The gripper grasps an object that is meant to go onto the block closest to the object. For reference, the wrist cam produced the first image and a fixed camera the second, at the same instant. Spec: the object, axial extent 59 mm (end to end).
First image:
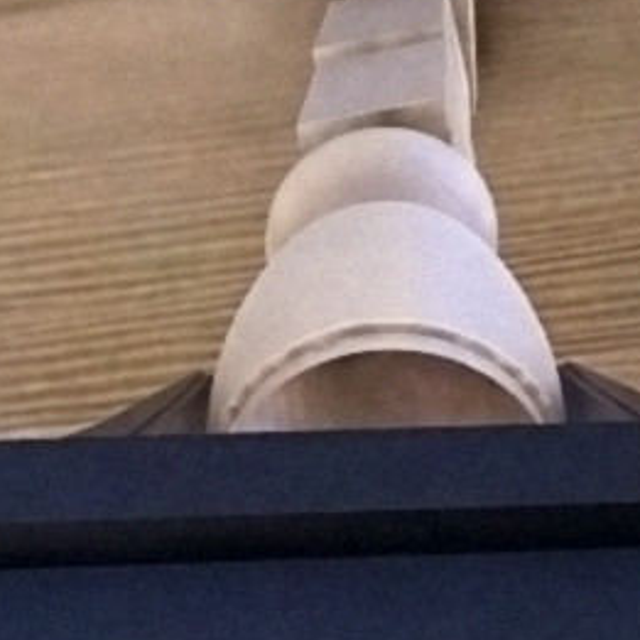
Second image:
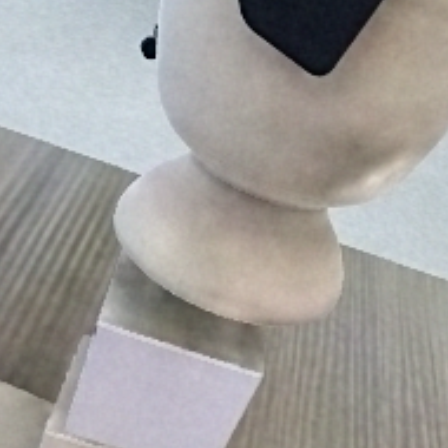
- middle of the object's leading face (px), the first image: [382, 234]
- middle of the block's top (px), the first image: [385, 186]
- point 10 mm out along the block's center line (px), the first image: [382, 216]
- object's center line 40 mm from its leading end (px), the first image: [386, 395]
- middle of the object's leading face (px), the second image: [228, 252]
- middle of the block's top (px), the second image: [193, 295]
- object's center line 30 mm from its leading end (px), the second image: [294, 92]
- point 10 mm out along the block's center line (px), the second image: [211, 252]
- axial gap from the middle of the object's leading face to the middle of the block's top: 12 mm
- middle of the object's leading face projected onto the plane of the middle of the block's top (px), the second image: [206, 301]
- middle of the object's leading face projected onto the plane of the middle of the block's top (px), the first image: [386, 199]
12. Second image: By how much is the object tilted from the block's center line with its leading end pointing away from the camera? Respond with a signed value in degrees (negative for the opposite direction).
-4.8
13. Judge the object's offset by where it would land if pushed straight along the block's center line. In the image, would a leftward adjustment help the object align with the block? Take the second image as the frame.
Yes
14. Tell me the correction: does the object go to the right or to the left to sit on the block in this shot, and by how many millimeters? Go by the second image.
To the left, 3 millimeters
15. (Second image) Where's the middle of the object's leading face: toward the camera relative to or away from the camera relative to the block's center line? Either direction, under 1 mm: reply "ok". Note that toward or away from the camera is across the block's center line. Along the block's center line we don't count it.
ok
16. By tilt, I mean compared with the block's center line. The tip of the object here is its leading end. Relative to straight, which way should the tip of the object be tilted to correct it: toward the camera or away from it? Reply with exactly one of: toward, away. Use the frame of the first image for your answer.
toward
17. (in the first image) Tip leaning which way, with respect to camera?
Away from the camera.
